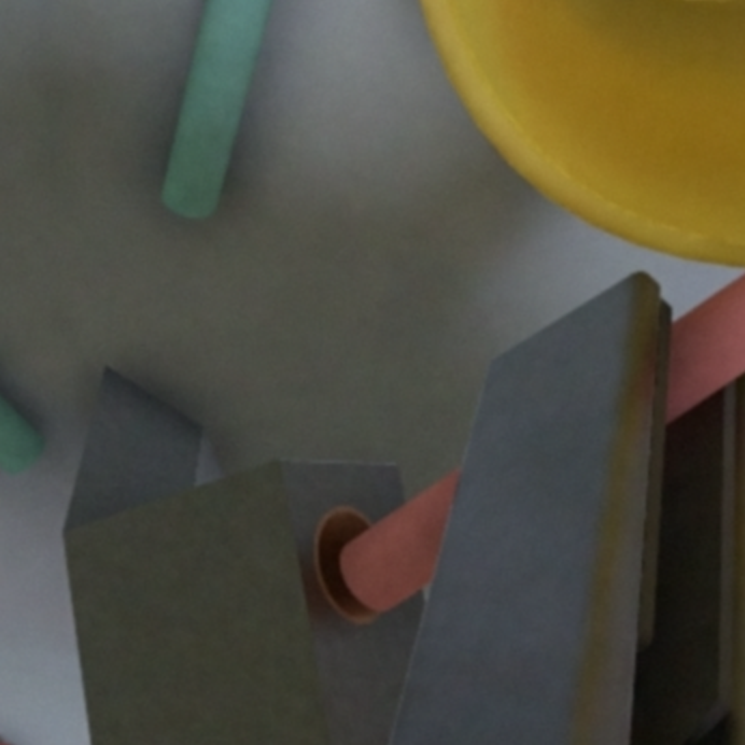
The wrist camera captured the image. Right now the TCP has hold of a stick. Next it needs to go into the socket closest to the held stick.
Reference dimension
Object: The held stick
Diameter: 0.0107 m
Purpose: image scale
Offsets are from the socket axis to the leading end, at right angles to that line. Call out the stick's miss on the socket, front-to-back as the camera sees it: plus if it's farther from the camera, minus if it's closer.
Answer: -1.6 mm

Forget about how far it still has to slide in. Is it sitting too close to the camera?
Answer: Yes

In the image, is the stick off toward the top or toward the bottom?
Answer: Bottom

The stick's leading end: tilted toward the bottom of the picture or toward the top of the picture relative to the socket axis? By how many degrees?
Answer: 16 degrees down

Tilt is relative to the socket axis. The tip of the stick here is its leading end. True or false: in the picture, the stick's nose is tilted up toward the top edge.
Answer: False

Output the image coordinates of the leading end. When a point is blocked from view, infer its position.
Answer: [367, 577]

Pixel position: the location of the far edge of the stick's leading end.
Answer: [388, 571]

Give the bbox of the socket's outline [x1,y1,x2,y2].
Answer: [318, 511, 386, 617]

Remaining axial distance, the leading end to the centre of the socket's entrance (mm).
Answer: 2.9 mm

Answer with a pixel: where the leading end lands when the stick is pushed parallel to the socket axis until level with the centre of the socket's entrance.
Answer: [350, 581]

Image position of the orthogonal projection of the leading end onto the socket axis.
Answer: [369, 559]
